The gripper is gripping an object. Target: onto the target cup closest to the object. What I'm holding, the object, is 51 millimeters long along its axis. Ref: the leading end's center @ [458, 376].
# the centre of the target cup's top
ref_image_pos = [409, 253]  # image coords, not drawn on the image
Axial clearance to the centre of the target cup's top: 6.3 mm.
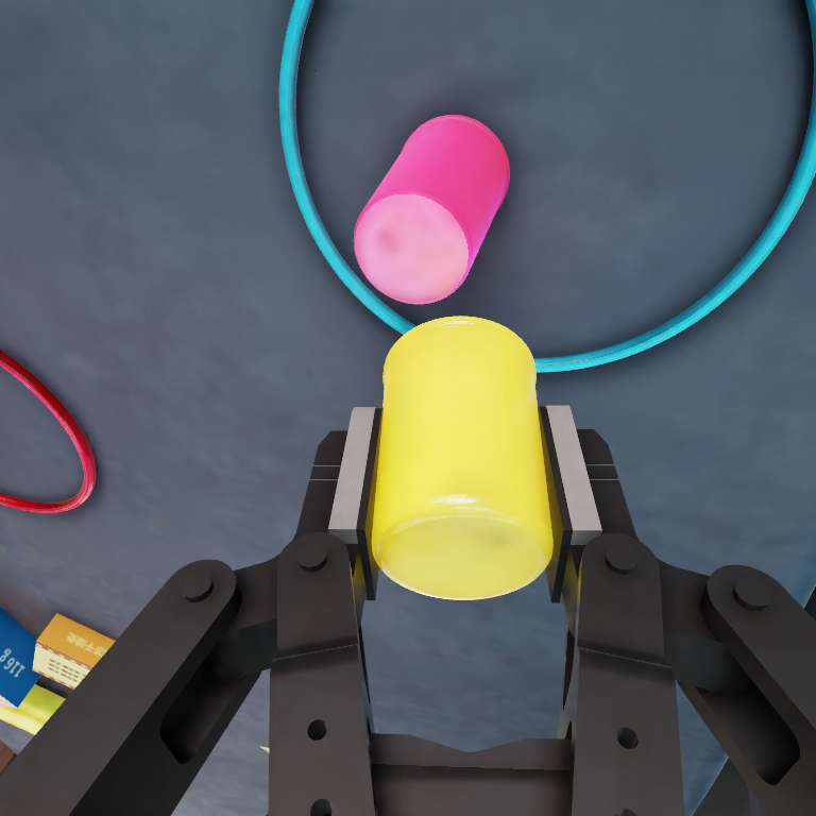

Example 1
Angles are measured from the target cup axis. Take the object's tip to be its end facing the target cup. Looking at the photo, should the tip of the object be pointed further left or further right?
It should be pointed further right.
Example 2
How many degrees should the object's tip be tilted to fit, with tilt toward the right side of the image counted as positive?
12°
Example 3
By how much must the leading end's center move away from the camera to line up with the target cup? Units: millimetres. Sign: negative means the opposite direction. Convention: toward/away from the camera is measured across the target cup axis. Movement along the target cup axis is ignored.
-22.6
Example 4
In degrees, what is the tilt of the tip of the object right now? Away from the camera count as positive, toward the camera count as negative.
-2°
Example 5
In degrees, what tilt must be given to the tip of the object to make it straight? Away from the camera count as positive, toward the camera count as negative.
+2°
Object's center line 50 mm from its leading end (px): [461, 555]
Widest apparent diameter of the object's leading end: 152 px
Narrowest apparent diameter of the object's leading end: 112 px
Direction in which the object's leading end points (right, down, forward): [0.05, -0.71, 0.70]
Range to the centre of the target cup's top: 14.4 cm
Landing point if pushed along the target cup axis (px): [463, 362]
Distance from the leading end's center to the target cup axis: 31.5 mm
